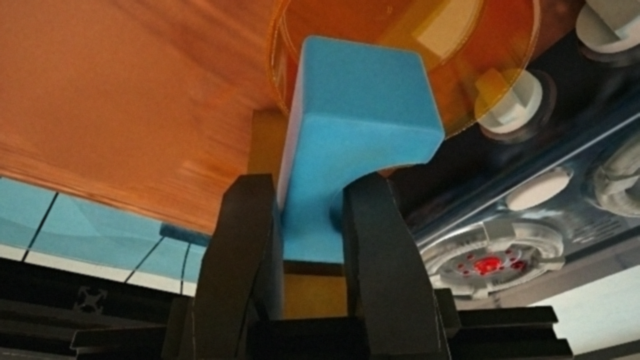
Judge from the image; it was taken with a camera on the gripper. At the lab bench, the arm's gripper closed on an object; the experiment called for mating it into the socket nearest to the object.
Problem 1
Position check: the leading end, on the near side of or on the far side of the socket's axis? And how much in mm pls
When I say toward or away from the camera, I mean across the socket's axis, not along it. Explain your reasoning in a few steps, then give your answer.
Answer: Leading end at [318, 225], socket at [313, 237]
Gap along the axis ≈ 14.8 mm
Pushed straight in, it lands at [311, 245]
Its miss has a component of 7.8 px to the near side
Scale that way ≈ 2.22 px/mm
Offset = 7.8 / 2.22 = 3.5 mm
Answer: Near side, 3.5 mm

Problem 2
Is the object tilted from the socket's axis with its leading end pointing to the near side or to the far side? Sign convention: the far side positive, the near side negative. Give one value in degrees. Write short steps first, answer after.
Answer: If it were straight, the object would be seen about 34° from end-on
It's seen about 33° from end-on
Its rear end leans 34 - 33 = 1° to the near side, so its leading end points to the far side
Answer: 1

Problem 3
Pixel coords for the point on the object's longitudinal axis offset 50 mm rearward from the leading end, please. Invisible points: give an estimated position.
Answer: [355, 124]

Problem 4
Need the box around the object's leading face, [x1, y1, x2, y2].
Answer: [273, 188, 364, 266]

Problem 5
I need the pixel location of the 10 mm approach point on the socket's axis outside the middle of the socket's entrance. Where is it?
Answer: [318, 224]
